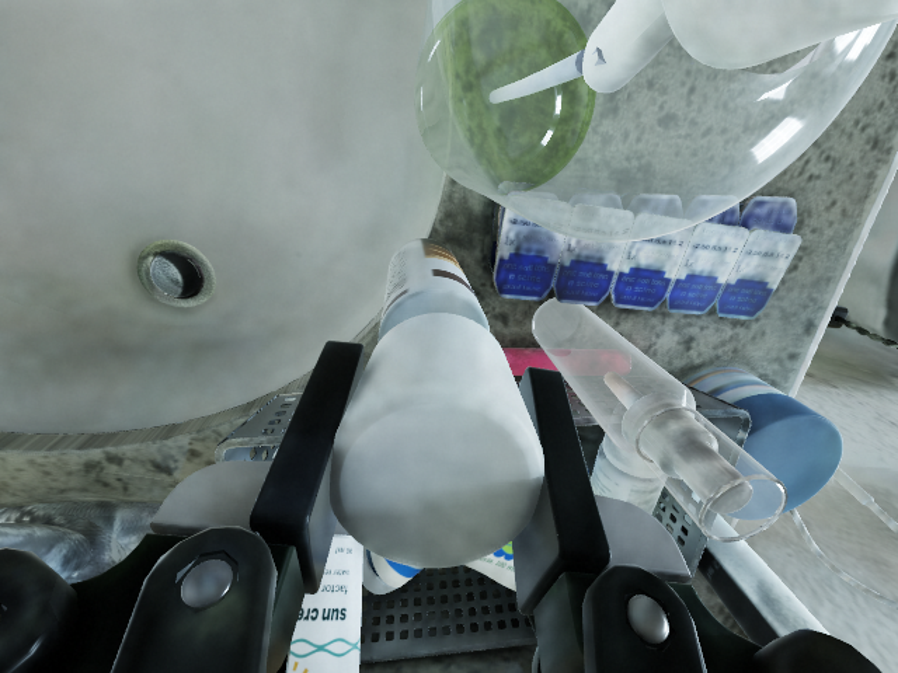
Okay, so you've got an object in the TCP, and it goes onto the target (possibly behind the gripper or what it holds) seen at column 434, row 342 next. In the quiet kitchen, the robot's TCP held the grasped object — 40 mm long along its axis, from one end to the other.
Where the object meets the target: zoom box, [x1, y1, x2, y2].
[160, 130, 610, 580]
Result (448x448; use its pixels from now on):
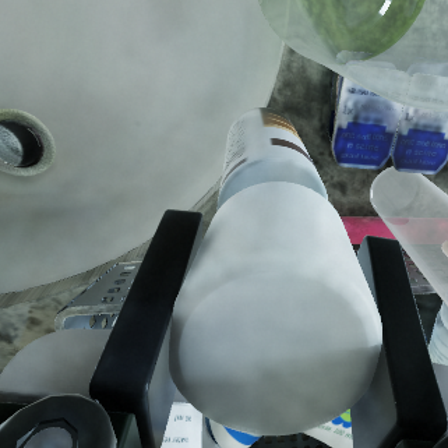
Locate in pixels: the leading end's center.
[276, 248]
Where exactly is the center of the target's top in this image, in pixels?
[273, 211]
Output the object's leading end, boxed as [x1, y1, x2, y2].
[206, 181, 345, 308]
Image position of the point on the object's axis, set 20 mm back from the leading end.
[275, 289]
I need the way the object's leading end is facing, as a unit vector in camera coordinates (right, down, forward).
[-0.02, -0.31, 0.95]
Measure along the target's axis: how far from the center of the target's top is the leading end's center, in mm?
26.4 mm
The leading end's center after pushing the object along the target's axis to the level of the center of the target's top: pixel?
[270, 204]
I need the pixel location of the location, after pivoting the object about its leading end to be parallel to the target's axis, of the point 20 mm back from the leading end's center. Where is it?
[283, 298]
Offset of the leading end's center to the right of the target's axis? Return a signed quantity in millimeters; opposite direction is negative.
-0.6
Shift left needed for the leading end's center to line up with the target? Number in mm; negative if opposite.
-0.6
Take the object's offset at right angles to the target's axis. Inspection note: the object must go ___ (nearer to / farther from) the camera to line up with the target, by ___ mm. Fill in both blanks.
Farther from, 2.3 mm
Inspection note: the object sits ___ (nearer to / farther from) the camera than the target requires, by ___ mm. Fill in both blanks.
Nearer to, 2.3 mm
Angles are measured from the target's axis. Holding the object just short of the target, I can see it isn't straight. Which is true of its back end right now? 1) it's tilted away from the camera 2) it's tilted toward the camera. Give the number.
2
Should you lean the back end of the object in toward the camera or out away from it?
away
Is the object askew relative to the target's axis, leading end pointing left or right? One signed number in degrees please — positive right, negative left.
+4
